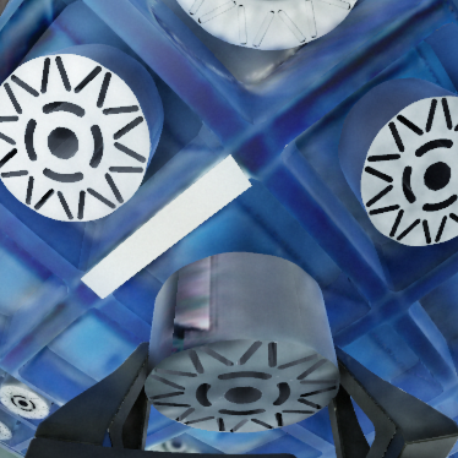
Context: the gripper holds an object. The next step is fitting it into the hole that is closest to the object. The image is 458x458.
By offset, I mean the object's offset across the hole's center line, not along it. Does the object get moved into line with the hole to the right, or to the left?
right

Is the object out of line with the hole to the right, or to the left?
left

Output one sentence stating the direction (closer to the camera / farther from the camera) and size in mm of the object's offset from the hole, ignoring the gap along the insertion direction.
The object is 19.7 mm closer to the camera.

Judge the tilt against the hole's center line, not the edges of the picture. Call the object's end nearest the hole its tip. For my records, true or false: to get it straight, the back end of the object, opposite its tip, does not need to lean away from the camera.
True
